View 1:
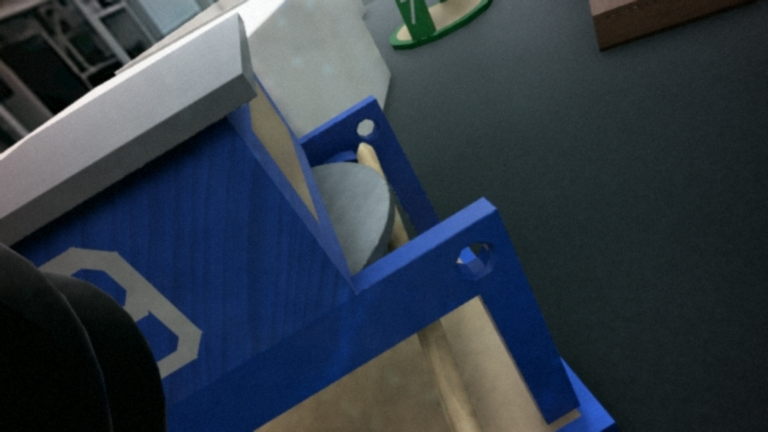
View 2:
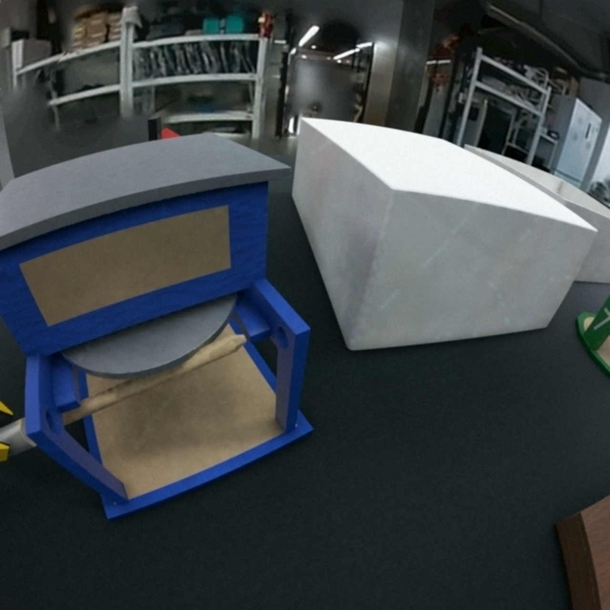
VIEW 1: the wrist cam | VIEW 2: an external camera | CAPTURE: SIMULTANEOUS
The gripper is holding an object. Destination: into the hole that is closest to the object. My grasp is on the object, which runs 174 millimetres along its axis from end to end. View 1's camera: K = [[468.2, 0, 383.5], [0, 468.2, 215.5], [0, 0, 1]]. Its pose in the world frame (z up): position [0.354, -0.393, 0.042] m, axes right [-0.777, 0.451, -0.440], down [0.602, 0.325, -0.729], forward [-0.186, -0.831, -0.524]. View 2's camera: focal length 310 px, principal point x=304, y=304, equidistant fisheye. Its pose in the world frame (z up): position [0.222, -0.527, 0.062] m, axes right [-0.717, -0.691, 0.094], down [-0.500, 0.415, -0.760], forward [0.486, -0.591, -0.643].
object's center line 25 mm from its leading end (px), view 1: x=375, y=180
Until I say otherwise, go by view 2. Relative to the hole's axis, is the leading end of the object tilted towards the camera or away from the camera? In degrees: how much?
16.8° towards
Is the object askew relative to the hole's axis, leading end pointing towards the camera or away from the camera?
towards
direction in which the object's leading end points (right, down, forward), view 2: [0.90, -0.40, 0.19]
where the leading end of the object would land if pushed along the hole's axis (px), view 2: x=275, y=326
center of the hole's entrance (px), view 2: x=281, y=336
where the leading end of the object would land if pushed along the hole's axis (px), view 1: x=355, y=134
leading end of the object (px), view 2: x=245, y=337
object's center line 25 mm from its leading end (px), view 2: x=196, y=359
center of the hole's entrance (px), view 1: x=367, y=129
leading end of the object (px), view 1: x=362, y=145
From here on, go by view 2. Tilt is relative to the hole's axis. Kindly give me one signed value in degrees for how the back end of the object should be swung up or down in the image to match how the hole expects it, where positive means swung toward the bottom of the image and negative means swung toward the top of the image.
-2.6°
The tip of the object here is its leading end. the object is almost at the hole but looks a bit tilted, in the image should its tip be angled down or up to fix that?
its tip should be angled down.
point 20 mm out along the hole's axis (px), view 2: x=243, y=352
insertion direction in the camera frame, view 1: [-0.28, -0.46, 0.85]
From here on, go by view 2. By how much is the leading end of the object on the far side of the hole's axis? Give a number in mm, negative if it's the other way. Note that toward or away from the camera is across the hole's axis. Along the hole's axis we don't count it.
3.2
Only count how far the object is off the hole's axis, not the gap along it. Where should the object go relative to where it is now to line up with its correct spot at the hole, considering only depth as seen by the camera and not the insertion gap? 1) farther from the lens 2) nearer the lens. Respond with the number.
2
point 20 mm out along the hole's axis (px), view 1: x=378, y=143
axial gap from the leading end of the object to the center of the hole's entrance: 15.9 mm
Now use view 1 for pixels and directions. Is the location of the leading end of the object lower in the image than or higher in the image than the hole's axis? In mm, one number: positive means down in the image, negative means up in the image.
1.9
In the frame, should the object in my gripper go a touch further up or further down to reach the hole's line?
up
